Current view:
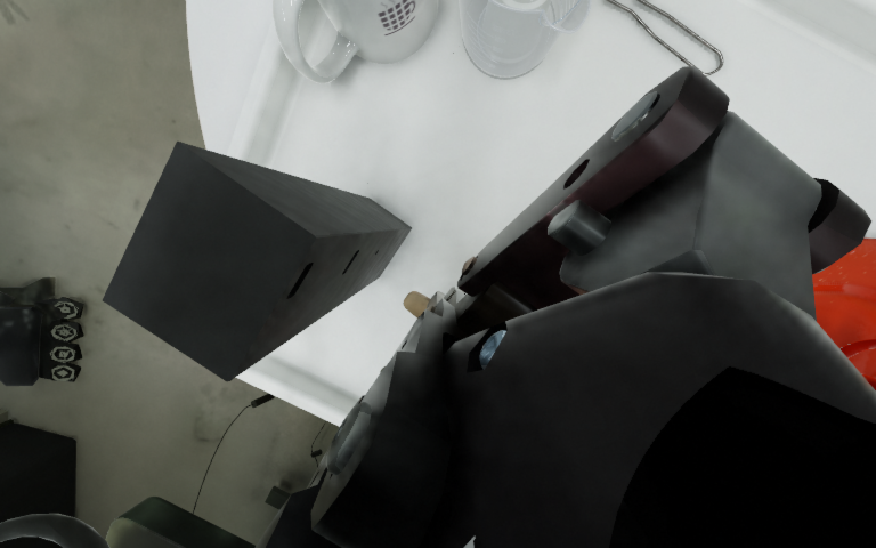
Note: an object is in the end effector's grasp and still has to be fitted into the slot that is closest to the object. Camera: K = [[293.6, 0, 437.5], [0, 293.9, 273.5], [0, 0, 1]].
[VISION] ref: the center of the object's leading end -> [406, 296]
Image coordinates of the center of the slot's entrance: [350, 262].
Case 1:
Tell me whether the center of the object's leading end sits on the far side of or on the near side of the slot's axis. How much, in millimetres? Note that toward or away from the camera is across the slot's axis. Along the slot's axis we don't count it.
Unclear from this view: probably between 5.0 mm to the near side and 5.0 mm to the far side. A closer look or another angle would help.

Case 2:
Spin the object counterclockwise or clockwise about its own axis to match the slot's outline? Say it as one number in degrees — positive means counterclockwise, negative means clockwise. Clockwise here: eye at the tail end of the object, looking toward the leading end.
-13
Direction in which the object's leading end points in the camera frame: [-0.81, -0.58, -0.06]
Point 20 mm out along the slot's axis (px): [388, 288]
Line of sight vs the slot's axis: 78°

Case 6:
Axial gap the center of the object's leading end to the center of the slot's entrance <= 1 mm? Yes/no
No
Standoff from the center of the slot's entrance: 28.5 mm
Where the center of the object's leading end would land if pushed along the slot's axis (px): [352, 259]
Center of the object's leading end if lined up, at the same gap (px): [404, 299]
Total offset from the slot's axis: 2.3 mm
